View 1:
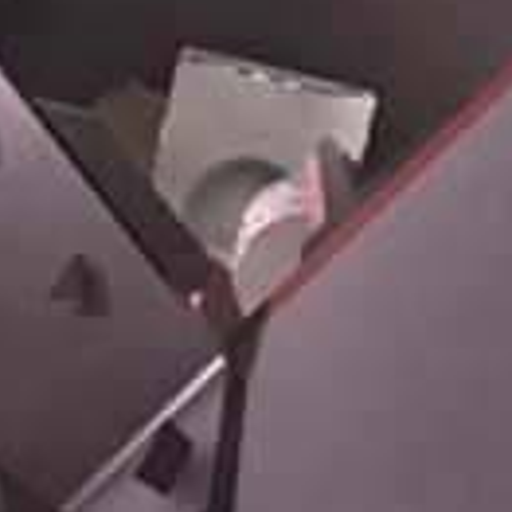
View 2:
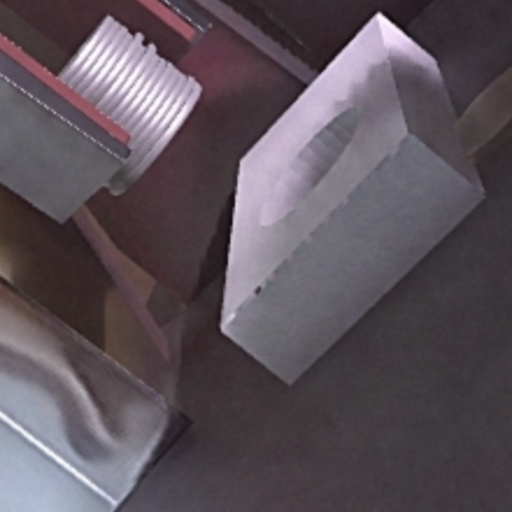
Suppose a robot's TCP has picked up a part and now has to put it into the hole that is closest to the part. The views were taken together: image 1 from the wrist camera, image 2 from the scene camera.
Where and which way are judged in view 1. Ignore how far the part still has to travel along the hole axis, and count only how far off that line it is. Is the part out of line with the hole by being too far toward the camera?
Yes

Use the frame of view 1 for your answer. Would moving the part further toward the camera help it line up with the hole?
No

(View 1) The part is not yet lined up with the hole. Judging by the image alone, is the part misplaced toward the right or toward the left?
Toward the right
